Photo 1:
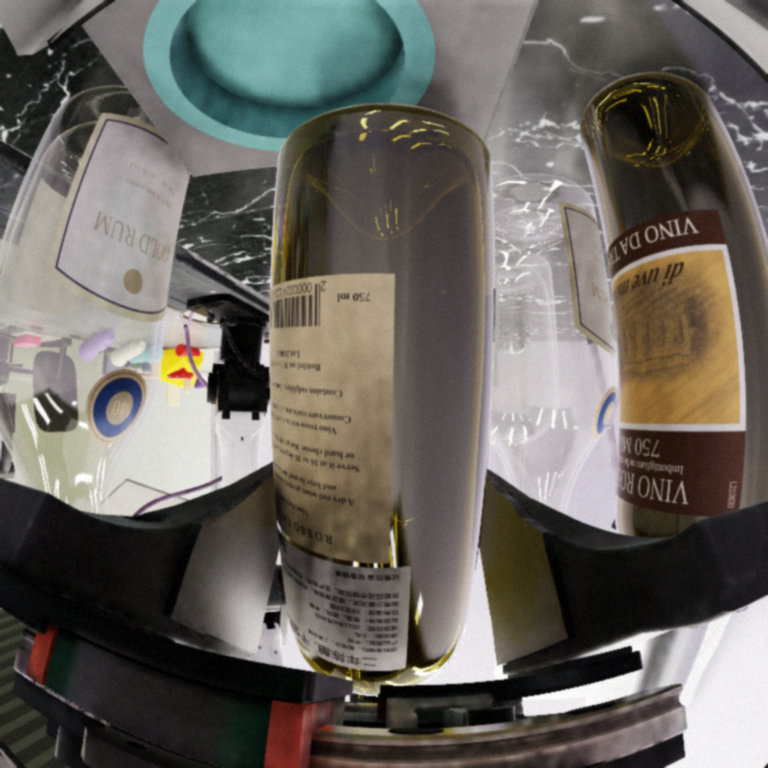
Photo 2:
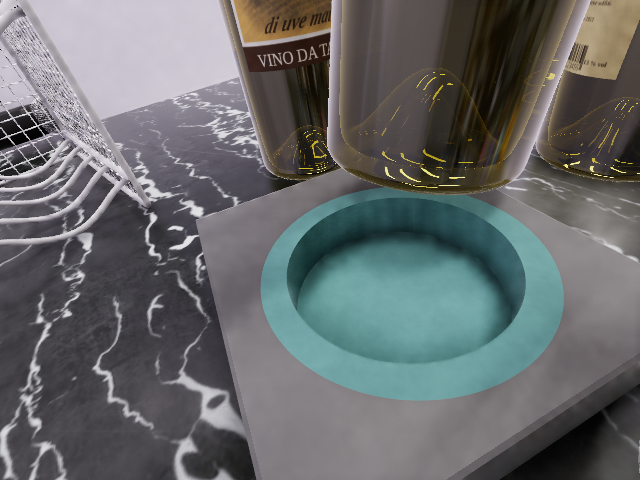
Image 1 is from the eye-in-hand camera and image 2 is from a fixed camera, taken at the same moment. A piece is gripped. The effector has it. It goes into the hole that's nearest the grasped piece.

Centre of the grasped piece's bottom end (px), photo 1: (384, 155)
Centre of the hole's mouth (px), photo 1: (284, 67)
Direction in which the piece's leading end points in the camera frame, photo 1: [0.02, -0.99, -0.11]
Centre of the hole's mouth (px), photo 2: (396, 259)
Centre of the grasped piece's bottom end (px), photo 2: (418, 157)
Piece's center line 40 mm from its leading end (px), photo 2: (440, 45)
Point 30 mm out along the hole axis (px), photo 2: (395, 183)
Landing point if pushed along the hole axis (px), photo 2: (416, 187)
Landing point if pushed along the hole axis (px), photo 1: (385, 127)
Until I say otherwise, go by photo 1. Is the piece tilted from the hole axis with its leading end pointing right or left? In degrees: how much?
Left, 2°
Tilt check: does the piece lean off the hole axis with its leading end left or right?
Left
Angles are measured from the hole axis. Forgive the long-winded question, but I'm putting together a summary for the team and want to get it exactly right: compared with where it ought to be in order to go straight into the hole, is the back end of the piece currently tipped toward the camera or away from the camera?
Away
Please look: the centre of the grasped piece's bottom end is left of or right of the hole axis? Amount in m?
Right, 0.0378 m
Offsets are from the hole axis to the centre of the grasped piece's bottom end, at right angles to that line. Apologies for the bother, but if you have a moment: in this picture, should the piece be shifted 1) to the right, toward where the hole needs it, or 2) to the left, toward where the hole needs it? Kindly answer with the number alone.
2
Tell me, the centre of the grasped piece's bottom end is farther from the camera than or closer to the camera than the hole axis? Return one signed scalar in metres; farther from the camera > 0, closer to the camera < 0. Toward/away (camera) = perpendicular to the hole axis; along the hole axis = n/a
0.0274
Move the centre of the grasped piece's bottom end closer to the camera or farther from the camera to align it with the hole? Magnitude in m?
Closer, 0.0274 m
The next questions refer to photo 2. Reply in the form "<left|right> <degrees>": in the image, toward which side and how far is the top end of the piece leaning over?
right 8
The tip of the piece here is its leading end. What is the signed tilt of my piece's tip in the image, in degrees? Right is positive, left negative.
-8°
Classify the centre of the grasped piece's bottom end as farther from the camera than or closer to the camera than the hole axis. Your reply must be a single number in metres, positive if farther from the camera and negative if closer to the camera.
0.0462
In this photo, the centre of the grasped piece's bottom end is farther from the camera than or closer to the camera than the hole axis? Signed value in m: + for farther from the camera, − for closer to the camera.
0.0462
